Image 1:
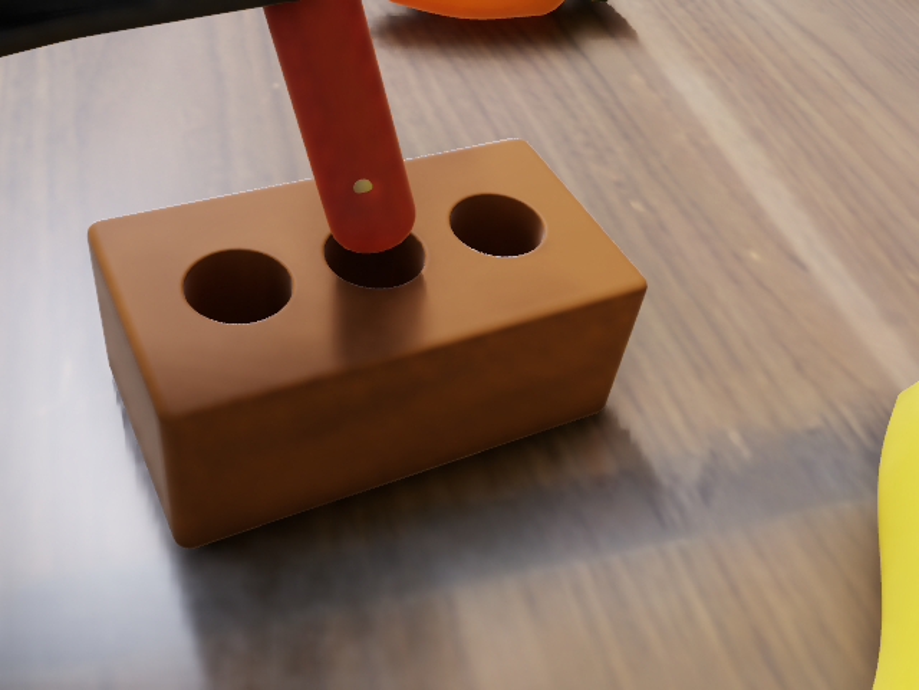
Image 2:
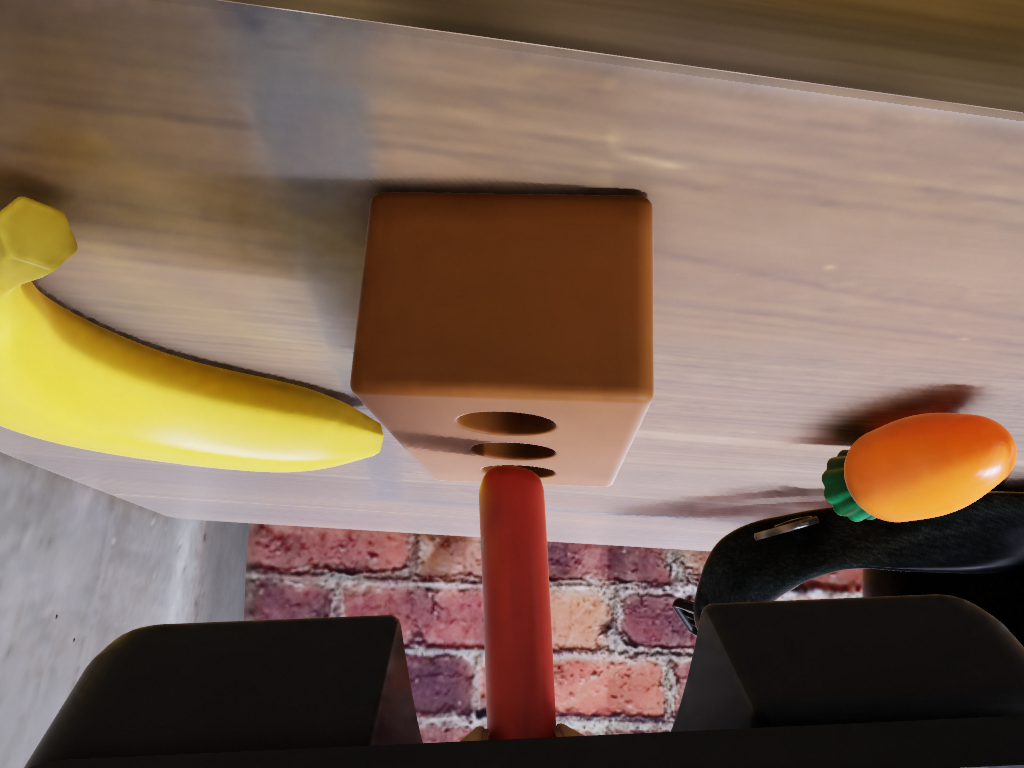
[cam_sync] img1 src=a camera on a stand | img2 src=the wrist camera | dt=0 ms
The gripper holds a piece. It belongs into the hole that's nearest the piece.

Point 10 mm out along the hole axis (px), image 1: (378, 213)
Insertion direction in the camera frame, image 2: [0.05, -0.96, 0.29]
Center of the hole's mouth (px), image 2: (513, 451)
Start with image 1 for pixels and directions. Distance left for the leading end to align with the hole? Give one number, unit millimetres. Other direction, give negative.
0.2
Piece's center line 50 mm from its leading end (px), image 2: (501, 697)
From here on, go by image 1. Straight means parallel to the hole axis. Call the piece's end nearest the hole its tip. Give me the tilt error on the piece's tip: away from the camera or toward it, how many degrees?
Away from the camera, 6°
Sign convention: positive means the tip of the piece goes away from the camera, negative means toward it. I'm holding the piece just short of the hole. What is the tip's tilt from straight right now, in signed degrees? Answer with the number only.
6
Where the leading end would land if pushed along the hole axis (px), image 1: (376, 254)
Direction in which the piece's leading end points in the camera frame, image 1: [0.13, 0.61, 0.78]
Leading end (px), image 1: (377, 236)
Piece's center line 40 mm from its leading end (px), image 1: (329, 67)
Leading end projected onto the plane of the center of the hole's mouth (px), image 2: (511, 451)
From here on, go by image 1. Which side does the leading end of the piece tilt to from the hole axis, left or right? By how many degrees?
Right, 15°
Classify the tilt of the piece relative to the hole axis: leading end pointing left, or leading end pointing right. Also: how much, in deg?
Right, 15°
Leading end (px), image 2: (510, 471)
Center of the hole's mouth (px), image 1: (375, 253)
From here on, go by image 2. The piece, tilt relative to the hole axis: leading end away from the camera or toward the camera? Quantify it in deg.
Away, 16°
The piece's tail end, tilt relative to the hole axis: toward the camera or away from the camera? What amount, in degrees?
Toward, 16°
